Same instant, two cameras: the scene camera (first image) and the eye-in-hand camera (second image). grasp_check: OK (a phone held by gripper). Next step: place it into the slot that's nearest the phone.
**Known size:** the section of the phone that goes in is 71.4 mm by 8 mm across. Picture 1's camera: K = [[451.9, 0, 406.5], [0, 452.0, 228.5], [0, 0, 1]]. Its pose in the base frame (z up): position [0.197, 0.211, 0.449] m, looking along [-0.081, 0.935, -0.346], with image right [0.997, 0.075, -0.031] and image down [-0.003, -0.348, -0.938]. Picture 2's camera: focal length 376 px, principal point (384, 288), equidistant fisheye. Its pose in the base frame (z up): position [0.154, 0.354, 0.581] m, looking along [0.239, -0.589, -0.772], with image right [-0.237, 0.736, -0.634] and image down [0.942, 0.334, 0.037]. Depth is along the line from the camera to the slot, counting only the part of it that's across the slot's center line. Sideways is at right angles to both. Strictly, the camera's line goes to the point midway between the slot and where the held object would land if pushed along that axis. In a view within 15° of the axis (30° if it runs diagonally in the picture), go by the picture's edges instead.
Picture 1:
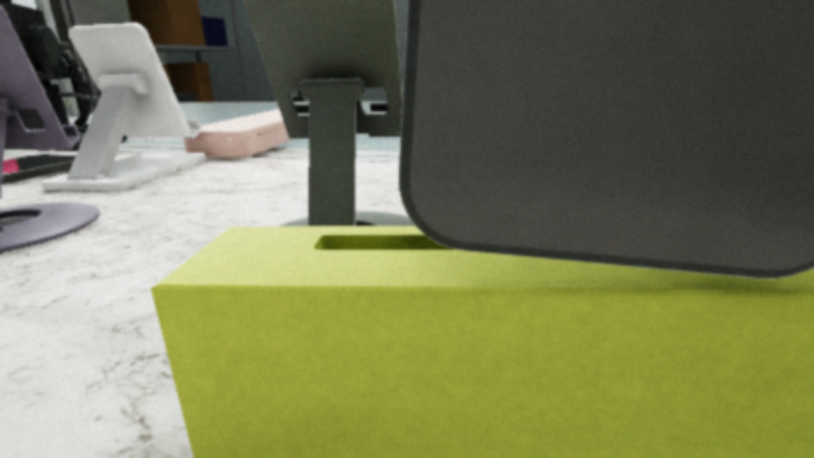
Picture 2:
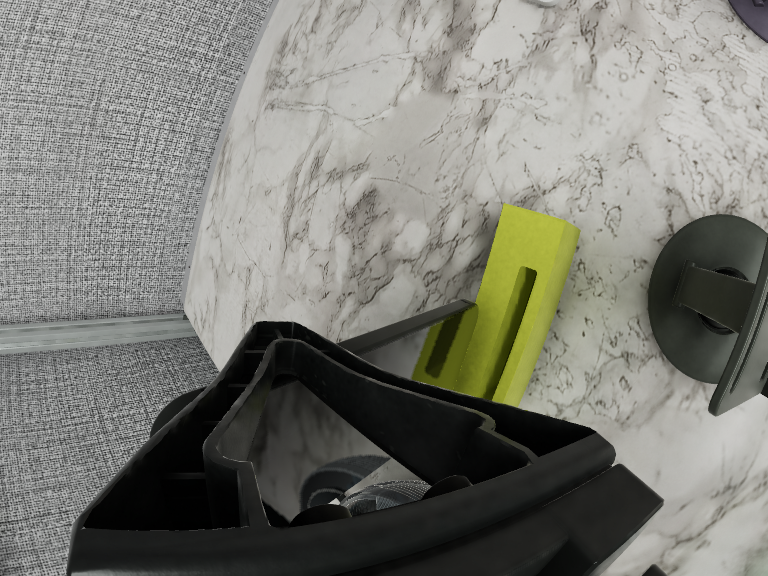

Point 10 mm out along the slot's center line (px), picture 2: (497, 343)
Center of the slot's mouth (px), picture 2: (505, 340)
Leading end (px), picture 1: (600, 259)
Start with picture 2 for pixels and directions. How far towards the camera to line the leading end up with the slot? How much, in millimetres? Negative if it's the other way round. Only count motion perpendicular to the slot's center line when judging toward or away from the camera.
27.0
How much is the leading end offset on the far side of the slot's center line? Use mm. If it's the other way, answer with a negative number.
27.0
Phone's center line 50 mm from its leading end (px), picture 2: (399, 397)
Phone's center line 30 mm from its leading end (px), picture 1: (638, 75)
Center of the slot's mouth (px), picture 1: (479, 241)
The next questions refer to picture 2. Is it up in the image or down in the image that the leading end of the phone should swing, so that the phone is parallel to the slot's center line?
Down
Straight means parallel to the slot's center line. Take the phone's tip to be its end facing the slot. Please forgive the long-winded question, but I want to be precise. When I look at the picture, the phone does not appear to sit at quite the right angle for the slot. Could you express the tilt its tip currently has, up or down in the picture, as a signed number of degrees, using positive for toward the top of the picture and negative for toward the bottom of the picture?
+6°
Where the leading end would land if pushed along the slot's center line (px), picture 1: (597, 282)
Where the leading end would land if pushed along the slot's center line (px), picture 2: (460, 359)
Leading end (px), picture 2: (456, 361)
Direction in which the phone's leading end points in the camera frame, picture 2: [0.61, -0.14, 0.78]
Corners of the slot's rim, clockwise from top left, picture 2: (520, 264), (538, 271), (488, 408), (473, 399)
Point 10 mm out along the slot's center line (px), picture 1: (480, 198)
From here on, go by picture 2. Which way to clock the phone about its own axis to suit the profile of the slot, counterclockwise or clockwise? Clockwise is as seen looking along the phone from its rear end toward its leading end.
Counterclockwise
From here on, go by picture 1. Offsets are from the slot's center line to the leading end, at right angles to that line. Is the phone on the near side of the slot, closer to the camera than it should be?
Yes
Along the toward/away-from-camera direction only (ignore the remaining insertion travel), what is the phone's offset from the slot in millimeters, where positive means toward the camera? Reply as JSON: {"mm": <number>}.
{"mm": 14.7}
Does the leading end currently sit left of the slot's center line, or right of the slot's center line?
Right
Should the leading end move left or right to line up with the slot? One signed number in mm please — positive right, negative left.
-22.7
